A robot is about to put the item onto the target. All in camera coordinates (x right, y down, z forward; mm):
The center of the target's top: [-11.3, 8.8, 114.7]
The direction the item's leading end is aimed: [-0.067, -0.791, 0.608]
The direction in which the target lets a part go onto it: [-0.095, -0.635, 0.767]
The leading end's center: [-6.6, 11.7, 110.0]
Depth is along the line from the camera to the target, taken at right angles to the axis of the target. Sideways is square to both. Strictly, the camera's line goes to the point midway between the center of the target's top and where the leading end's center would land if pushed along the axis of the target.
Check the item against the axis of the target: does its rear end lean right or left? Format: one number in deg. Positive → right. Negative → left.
-1
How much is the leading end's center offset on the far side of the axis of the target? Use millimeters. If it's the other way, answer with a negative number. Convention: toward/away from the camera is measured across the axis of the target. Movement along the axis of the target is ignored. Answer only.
-0.8
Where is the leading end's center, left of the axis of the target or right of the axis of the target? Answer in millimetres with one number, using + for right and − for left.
4.2
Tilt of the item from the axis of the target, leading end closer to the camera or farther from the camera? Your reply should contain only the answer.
Closer
